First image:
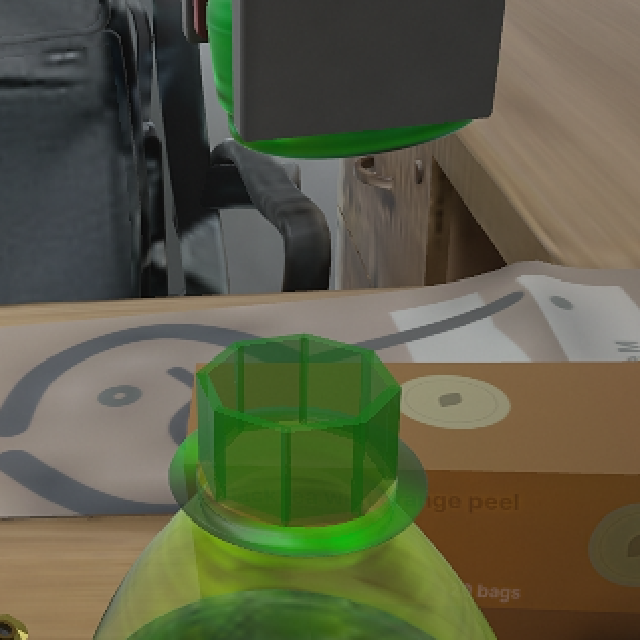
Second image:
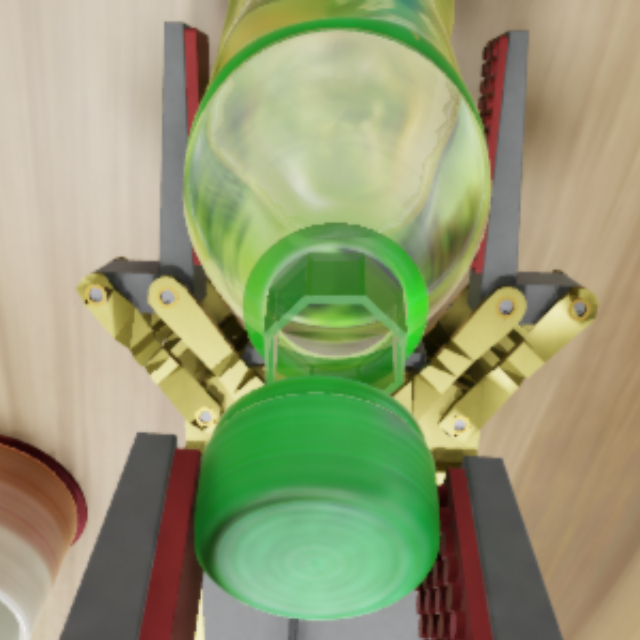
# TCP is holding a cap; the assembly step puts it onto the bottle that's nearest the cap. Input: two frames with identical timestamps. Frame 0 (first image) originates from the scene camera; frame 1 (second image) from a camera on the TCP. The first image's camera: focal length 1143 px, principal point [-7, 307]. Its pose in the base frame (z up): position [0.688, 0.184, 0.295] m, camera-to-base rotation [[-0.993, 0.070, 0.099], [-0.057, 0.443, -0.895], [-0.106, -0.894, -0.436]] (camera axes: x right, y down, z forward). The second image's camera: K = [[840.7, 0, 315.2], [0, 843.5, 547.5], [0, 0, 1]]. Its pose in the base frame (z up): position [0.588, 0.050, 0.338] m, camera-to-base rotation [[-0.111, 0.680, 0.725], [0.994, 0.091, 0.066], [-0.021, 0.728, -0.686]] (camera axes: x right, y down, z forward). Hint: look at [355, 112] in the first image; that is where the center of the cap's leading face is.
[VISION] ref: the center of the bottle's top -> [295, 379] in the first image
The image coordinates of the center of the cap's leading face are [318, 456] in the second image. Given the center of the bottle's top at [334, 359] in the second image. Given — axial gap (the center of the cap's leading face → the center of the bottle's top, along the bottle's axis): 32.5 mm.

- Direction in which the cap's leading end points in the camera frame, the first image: [0.22, 0.88, 0.43]
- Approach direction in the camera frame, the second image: [0.02, -0.73, 0.69]
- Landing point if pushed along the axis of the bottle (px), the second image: [322, 320]
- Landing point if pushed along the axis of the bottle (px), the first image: [347, 364]

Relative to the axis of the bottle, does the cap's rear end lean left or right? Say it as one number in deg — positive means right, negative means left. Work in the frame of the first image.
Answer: -6

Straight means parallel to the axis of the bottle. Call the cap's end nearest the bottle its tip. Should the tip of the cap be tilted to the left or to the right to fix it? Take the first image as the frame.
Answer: The tip should be tilted to the left.

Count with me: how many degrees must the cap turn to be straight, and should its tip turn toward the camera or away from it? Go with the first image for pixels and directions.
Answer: 2 degrees, toward the camera.

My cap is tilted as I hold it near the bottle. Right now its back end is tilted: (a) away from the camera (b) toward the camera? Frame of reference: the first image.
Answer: b

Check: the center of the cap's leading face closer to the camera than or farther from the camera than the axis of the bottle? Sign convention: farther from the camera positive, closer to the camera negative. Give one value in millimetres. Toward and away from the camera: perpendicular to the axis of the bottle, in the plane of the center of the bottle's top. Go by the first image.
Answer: 4.2

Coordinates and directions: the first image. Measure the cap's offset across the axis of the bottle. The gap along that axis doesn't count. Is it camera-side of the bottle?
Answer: No.
